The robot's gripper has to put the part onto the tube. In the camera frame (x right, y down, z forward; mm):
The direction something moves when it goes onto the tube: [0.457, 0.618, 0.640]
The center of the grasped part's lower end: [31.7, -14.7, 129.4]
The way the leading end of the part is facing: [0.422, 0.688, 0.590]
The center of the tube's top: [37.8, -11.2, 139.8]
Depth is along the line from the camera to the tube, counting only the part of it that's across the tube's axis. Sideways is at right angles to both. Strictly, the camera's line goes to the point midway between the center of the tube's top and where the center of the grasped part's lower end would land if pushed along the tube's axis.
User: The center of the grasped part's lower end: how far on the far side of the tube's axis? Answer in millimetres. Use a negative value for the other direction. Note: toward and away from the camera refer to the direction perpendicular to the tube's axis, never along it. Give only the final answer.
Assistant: -5
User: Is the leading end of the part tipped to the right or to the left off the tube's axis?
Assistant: Left
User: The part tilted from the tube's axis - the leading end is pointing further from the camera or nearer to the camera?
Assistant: Nearer
